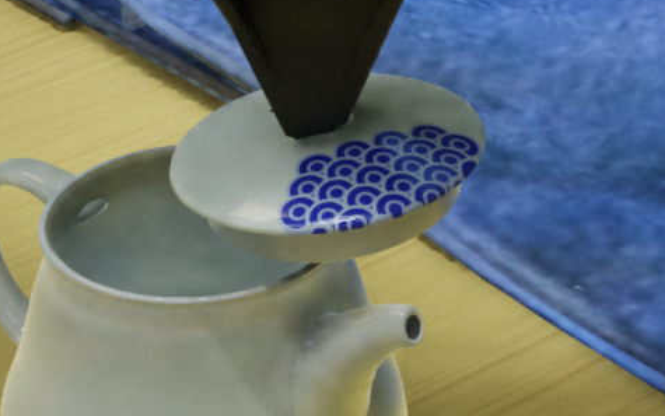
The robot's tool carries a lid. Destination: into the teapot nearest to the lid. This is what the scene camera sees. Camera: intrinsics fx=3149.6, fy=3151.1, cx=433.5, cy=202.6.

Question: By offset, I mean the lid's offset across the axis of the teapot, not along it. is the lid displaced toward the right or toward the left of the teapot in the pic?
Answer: toward the right

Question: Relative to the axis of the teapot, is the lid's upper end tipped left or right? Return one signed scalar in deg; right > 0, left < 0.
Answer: -6

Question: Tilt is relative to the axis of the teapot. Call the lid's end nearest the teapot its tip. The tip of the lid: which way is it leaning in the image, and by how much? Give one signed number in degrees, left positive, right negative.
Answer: -6°

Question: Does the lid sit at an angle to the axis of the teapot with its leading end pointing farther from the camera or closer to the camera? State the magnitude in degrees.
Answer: closer, 1°

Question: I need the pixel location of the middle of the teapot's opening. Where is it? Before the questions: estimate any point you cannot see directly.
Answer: [192, 218]

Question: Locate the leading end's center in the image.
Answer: [334, 199]

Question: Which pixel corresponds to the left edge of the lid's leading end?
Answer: [207, 215]

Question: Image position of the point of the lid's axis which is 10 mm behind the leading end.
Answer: [327, 155]

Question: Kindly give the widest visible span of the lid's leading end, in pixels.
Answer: 256 px

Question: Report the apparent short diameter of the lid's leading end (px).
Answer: 125 px

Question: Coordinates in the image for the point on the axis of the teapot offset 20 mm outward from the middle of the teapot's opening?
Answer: [188, 131]

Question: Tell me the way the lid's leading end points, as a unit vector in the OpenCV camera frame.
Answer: [0.11, 0.86, 0.49]

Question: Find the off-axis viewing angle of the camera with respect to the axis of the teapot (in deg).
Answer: 59°

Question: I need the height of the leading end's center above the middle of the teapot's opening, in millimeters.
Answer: 3.7 mm

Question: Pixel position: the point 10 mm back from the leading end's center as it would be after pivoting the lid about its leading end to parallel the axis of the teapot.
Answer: [333, 155]

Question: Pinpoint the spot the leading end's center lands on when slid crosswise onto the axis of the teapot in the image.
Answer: [192, 203]

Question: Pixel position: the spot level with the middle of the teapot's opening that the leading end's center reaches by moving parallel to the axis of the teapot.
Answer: [334, 214]
